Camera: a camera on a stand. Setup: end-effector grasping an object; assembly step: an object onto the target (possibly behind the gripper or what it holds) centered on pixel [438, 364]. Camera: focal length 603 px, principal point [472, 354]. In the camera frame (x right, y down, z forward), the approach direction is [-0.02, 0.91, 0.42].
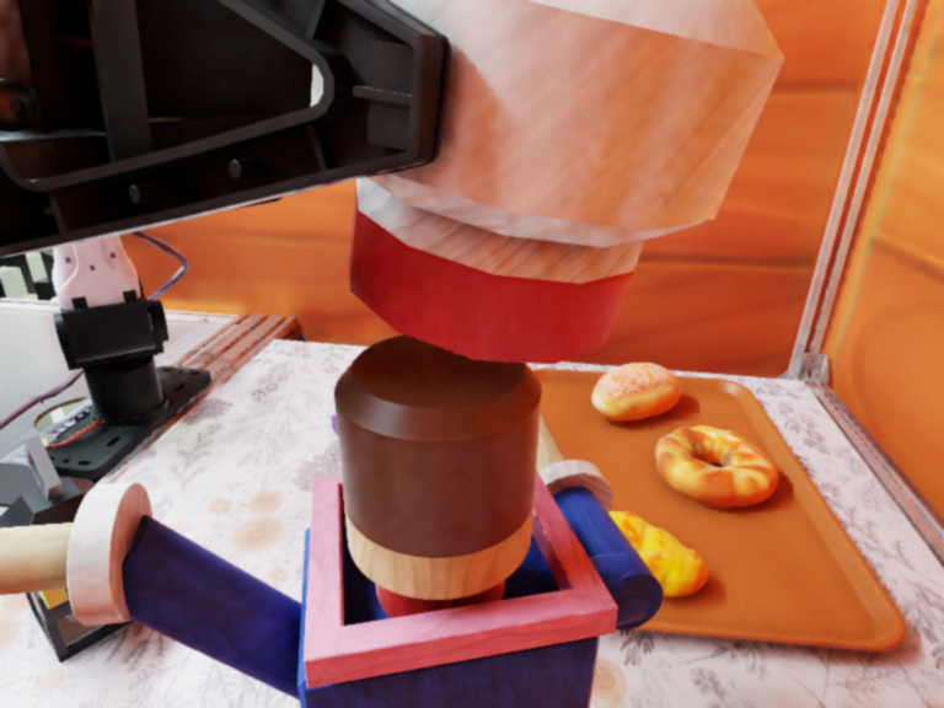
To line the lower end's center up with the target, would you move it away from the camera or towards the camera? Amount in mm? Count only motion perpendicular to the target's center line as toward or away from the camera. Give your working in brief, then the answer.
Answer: Lower end at [482, 287], target at [438, 364]
Gap along the axis ≈ 17.3 mm
Pushed straight on, it lands at [481, 360]
Its miss has a component of 4.7 px away from the camera
Scale that way ≈ 1.96 px/mm
Offset = 4.7 / 1.96 = 2.4 mm
Final answer: Towards, 2.4 mm
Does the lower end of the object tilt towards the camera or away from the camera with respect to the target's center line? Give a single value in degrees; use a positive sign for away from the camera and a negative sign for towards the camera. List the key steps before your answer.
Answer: If it were straight, the object would be seen about 71° from end-on
It's seen about 64° from end-on
Its tail end leans 71 - 64 = 7° towards the camera, so its lower end points away from the camera
Final answer: +7
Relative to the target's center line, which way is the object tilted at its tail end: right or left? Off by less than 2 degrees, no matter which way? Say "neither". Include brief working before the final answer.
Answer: Lower end at [482, 287]
50 mm back along its center line: [544, 26]
If it were straight, that would be at [489, 19]
The difference has a component of 52.6 px right
At about 5.76 px/mm, that's 52.6 / 5.76 = 9.1 mm
Its tail end leans asin(9.1 / 50) = 10° that way, so its lower end points left
Final answer: Right
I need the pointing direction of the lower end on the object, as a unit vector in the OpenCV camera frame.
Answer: [-0.20, 0.82, 0.53]
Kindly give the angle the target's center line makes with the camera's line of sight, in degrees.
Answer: 64 degrees
